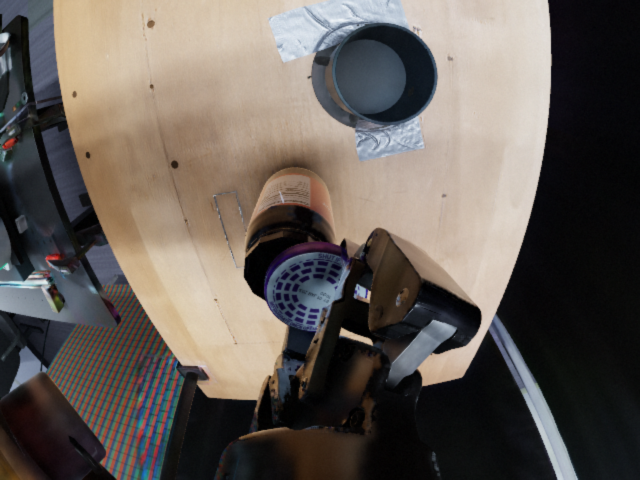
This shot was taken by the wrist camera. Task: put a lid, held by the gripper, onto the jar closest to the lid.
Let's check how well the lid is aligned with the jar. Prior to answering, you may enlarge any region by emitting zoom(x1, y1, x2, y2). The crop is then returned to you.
zoom(160, 130, 440, 410)
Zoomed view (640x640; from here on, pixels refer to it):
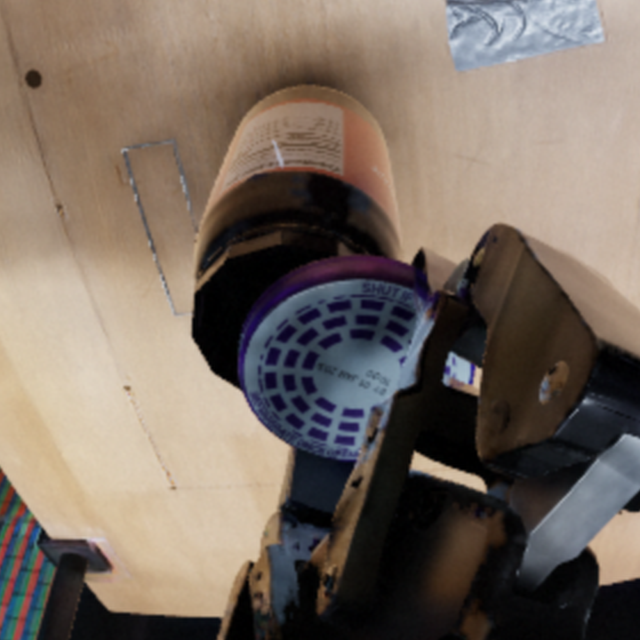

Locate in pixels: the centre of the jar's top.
x=291, y=333

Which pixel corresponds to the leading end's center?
x=356, y=358

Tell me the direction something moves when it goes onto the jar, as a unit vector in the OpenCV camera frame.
[-0.03, -0.53, 0.85]

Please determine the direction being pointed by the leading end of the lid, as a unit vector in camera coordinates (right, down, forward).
[-0.04, -0.44, 0.90]

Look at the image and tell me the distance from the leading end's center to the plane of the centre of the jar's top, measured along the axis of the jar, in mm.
7 mm

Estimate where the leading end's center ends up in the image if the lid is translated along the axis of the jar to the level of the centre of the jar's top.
x=356, y=343

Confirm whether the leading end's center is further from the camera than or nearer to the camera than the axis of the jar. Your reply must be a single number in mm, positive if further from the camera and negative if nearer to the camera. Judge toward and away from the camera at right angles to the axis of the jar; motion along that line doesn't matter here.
3

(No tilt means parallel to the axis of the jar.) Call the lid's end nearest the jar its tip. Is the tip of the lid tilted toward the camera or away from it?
away
